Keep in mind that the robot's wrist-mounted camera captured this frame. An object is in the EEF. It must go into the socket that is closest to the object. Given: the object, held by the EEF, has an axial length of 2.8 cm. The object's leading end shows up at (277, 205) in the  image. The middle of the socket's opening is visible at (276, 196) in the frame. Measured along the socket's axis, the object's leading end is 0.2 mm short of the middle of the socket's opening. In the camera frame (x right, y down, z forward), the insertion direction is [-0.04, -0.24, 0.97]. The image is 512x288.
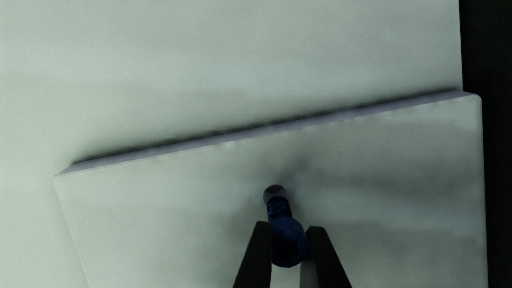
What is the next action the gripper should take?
Move the object 3.4 mm toward the viewer. Then push it straight in.
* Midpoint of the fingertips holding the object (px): (282, 229)
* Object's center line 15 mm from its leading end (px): (281, 226)
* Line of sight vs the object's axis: 26°
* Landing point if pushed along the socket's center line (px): (277, 205)
